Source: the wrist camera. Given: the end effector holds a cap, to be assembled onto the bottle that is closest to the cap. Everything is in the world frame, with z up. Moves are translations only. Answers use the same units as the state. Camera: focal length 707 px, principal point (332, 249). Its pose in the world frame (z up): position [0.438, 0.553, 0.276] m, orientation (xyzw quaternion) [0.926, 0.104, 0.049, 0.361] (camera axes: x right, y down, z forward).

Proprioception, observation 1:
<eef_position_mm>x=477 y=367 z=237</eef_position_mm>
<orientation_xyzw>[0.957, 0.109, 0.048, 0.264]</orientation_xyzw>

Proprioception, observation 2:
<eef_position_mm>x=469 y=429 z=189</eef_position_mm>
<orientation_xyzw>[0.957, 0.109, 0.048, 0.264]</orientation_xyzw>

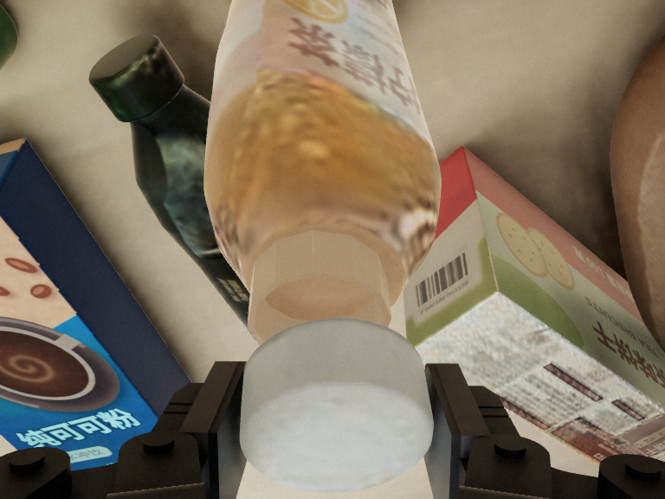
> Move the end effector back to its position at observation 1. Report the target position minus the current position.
x=8 y=-62 z=48
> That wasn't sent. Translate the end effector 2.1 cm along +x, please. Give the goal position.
x=490 y=429 z=189
